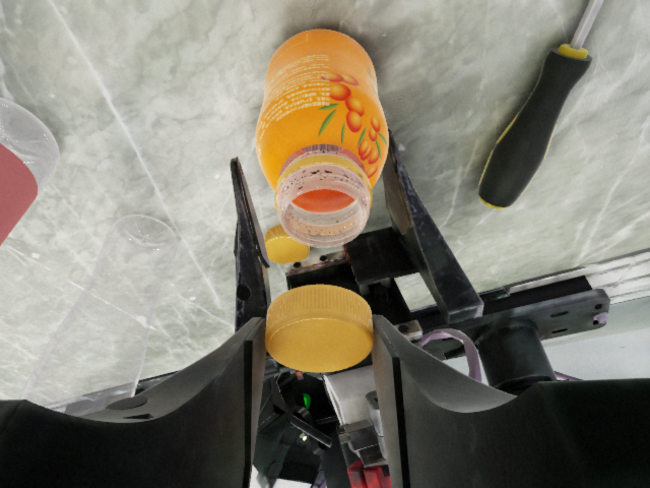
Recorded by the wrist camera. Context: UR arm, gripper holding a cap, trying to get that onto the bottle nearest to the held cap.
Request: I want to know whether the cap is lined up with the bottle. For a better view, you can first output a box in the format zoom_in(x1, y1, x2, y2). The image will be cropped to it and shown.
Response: zoom_in(180, 140, 430, 390)
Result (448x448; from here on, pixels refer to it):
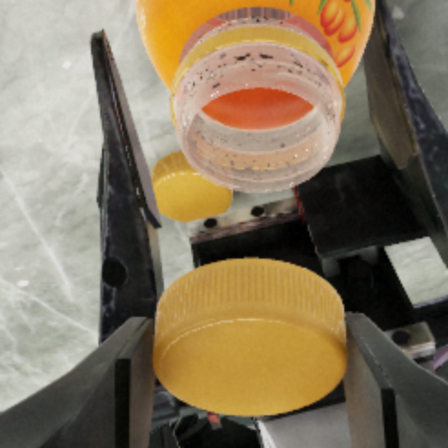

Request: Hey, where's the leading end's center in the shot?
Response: [250, 318]

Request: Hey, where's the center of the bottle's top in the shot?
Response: [258, 142]

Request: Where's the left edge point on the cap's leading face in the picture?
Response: [156, 319]

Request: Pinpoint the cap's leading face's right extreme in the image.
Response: [343, 317]

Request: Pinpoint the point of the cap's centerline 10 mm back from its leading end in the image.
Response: [250, 358]

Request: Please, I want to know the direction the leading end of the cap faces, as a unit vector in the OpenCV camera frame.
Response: [-0.01, -0.69, 0.72]

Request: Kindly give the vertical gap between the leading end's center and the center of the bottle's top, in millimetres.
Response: 31 mm

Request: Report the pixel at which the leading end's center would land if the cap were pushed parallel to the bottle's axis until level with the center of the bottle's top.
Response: [249, 208]

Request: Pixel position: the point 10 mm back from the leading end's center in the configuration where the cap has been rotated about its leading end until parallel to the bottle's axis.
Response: [250, 361]

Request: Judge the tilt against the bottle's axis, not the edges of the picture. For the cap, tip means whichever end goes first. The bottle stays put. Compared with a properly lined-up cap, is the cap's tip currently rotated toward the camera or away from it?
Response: The tip is rotated 5° away from the camera.

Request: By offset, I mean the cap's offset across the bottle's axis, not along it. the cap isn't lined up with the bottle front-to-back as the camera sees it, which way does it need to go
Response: forward, toward the camera

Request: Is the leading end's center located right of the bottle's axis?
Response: no

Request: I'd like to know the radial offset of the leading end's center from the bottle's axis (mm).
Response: 23 mm
